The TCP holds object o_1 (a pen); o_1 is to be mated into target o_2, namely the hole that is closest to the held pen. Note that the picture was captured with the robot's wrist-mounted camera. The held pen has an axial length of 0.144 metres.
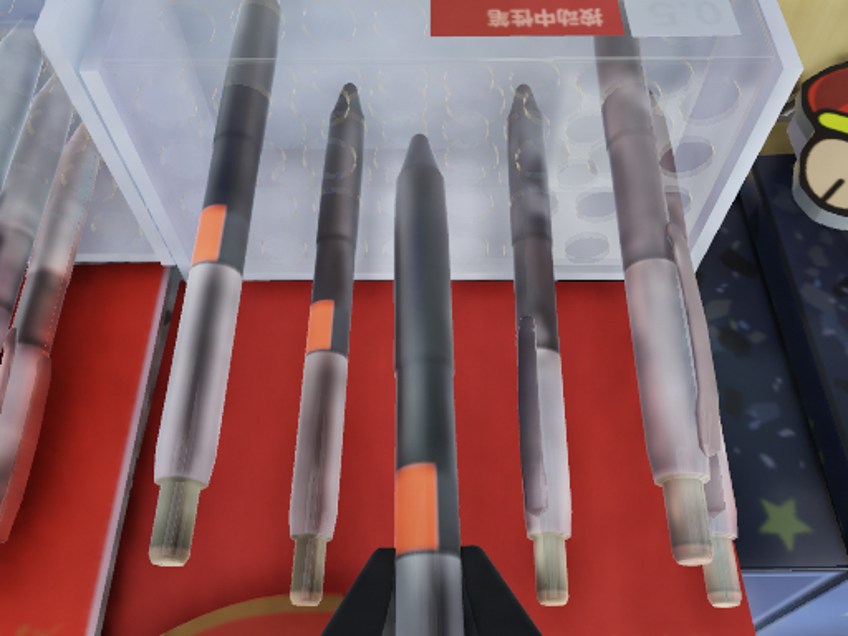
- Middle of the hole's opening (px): (397, 105)
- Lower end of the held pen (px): (419, 137)
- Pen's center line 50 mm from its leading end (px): (423, 333)
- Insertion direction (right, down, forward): [0.00, -0.84, 0.54]
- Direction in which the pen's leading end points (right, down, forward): [-0.02, -0.84, 0.54]
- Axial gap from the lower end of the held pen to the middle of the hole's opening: 8.9 mm
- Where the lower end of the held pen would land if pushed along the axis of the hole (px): (419, 108)
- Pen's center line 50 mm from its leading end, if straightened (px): (417, 334)

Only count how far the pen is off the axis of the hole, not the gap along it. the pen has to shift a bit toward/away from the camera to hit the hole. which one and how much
toward, 0.8 mm

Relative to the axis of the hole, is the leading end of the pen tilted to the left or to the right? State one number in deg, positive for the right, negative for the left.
-1

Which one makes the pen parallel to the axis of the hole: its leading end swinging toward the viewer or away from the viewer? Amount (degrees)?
0°

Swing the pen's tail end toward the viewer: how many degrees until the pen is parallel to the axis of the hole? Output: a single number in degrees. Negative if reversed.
0
